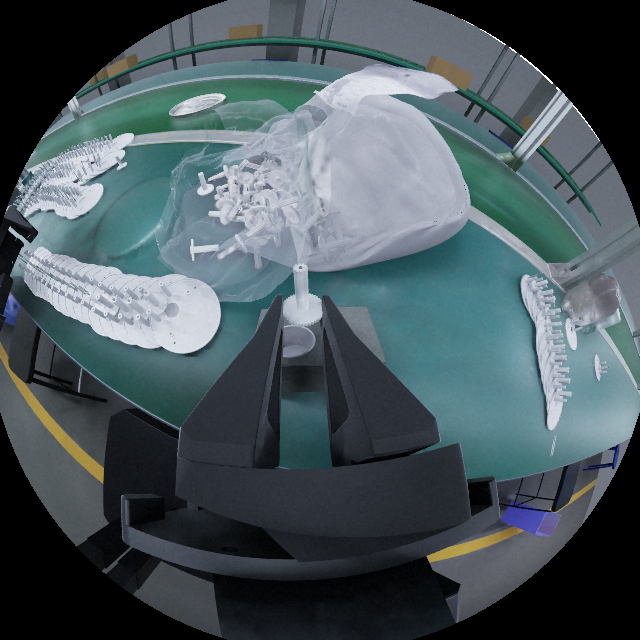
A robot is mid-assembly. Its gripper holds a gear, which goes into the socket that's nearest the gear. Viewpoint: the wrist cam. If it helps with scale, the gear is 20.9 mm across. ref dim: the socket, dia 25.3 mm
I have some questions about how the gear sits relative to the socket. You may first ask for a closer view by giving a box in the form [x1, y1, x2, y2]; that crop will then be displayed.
[220, 250, 390, 420]
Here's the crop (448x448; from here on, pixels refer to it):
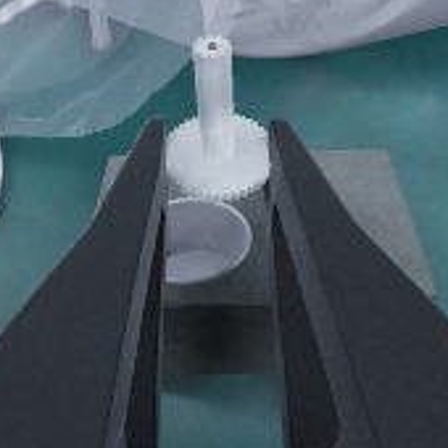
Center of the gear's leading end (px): [218, 162]
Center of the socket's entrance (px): [188, 237]
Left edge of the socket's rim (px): [131, 241]
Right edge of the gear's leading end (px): [273, 158]
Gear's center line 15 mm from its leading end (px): [215, 104]
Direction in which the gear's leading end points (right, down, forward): [-0.02, 0.63, 0.78]
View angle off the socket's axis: 47°
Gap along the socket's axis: 23.8 mm
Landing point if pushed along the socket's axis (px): [222, 254]
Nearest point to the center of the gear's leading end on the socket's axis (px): [180, 147]
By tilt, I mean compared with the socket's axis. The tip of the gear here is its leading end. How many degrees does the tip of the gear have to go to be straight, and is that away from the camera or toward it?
13°, toward the camera
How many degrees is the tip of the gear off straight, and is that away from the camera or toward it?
13°, away from the camera
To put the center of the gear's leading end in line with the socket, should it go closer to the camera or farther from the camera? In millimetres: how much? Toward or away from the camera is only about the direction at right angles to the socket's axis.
6.0 mm farther
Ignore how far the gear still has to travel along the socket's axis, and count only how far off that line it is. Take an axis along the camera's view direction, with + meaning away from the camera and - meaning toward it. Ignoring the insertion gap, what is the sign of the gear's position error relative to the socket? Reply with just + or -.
-
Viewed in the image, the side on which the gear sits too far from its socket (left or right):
Right
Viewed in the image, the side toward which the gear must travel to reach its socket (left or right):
Left
